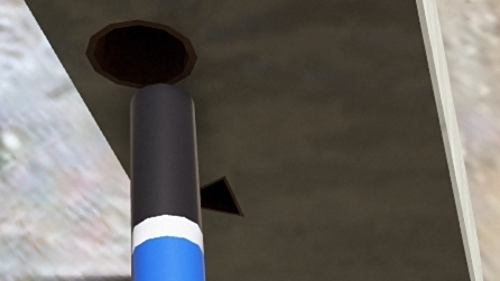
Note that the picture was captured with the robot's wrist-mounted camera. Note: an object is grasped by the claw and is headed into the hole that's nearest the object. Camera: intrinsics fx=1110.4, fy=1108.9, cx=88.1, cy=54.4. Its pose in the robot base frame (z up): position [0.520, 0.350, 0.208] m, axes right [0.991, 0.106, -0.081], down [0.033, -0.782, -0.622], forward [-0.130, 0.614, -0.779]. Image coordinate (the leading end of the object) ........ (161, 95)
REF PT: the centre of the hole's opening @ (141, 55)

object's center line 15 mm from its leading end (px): (165, 198)
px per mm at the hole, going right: 8.5
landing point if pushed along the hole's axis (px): (162, 76)
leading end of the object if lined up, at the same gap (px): (139, 74)
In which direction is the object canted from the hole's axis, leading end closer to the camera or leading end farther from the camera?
farther
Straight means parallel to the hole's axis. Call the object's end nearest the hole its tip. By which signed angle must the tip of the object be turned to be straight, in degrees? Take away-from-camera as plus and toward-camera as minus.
-5.8°
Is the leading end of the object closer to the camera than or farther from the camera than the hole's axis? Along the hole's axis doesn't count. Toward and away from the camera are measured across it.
farther
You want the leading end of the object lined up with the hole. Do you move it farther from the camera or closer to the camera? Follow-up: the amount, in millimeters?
3.7 mm closer
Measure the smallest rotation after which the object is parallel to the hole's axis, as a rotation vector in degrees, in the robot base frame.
[5, 0, -6]
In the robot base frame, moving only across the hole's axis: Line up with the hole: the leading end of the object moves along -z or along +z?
+z
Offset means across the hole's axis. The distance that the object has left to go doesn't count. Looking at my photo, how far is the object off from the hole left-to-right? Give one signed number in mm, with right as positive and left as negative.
+2.8 mm
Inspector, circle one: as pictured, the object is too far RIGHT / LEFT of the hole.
Right
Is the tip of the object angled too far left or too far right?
Too far left
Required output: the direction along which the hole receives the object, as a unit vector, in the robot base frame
[0.00, 1.00, 0.00]
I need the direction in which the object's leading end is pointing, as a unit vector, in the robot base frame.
[-0.10, 0.99, -0.09]
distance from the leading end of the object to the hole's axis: 4.6 mm
